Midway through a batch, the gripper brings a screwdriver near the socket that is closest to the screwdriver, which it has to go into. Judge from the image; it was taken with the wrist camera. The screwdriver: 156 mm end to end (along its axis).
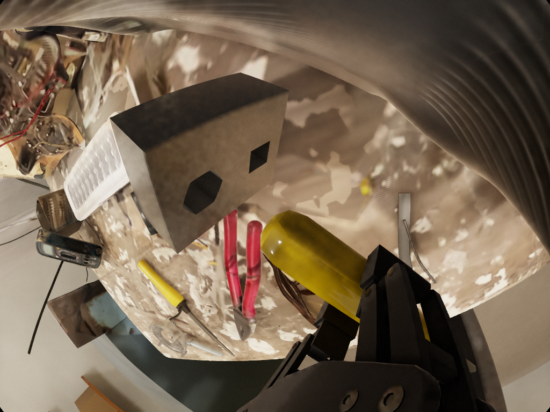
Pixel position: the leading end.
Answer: (268, 225)
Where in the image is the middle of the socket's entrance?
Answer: (203, 193)
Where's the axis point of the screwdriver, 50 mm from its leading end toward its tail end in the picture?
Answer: (361, 291)
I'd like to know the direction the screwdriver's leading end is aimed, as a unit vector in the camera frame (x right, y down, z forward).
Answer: [-0.80, -0.57, 0.18]
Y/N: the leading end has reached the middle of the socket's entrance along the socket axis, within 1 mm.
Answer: no
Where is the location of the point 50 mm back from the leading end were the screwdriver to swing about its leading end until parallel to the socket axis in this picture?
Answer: (364, 294)
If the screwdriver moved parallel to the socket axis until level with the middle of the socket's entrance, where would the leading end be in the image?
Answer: (206, 177)
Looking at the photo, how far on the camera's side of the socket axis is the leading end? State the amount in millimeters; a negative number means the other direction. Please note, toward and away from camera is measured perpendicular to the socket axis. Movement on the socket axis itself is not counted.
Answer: 6.7
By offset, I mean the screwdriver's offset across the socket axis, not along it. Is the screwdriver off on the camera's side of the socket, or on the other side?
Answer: the camera's side
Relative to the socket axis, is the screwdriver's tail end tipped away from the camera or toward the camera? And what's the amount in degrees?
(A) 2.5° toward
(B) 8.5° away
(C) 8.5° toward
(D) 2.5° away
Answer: B
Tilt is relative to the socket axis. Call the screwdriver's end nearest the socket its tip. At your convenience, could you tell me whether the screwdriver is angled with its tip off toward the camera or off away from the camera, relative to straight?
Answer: Toward
